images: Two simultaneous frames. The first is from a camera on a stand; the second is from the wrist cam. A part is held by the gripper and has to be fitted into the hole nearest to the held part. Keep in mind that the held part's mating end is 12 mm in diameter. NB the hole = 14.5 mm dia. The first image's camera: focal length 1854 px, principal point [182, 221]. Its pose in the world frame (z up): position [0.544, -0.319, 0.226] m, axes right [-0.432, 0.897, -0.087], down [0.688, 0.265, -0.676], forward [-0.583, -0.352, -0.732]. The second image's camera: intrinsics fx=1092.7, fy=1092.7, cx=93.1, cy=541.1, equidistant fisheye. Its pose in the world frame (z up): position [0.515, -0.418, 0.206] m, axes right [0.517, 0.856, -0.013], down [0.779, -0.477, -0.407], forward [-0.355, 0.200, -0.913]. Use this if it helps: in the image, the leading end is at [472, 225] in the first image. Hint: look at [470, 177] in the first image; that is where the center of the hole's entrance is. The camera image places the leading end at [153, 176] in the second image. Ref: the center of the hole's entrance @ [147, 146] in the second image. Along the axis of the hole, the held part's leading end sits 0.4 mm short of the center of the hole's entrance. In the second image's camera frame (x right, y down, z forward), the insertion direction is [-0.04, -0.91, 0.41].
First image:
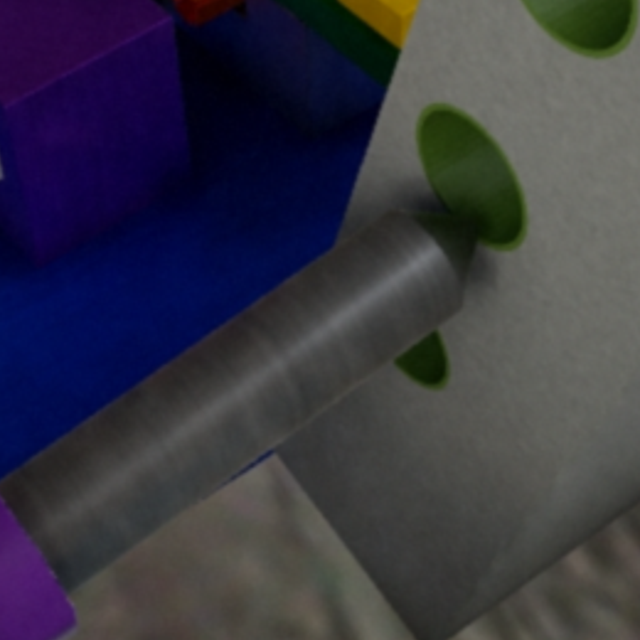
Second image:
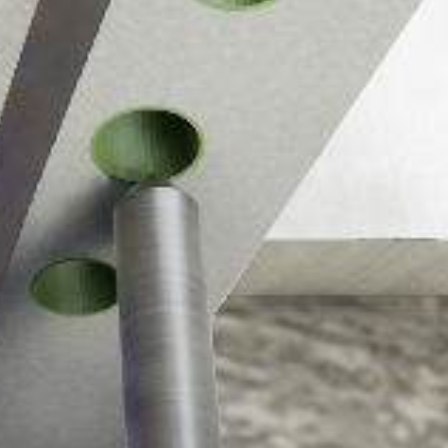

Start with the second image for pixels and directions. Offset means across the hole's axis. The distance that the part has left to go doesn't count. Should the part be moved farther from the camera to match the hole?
No
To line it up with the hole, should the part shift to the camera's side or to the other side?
the camera's side
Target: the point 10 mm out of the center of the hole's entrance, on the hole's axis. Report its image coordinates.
[152, 200]
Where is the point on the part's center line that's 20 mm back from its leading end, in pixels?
[162, 296]
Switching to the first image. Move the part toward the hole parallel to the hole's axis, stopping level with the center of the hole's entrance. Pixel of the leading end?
[475, 223]
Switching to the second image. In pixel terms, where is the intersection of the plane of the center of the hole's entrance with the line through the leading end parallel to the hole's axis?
[153, 174]
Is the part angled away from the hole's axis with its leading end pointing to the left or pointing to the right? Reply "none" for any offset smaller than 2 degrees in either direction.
none
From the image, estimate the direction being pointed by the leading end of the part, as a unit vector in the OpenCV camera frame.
[-0.04, -0.95, 0.31]
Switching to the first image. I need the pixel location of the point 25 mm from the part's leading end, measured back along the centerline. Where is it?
[269, 370]
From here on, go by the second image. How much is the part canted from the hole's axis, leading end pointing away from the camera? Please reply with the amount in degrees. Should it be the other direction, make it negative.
-6
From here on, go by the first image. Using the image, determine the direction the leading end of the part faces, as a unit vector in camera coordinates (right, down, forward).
[0.80, -0.54, 0.26]
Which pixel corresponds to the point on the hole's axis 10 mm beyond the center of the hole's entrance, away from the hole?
[389, 227]
